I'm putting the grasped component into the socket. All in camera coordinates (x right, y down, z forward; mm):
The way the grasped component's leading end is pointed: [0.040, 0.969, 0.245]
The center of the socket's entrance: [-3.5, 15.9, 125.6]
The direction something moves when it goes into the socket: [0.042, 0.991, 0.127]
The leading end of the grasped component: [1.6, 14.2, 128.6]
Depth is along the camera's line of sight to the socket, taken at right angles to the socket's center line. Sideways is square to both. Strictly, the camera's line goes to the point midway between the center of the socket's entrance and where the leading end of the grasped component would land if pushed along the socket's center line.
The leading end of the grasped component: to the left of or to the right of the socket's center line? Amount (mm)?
5.2 mm right
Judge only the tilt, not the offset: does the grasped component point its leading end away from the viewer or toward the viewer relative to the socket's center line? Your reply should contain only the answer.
away
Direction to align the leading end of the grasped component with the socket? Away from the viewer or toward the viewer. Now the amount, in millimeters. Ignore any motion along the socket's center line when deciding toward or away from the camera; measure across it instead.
3.1 mm toward
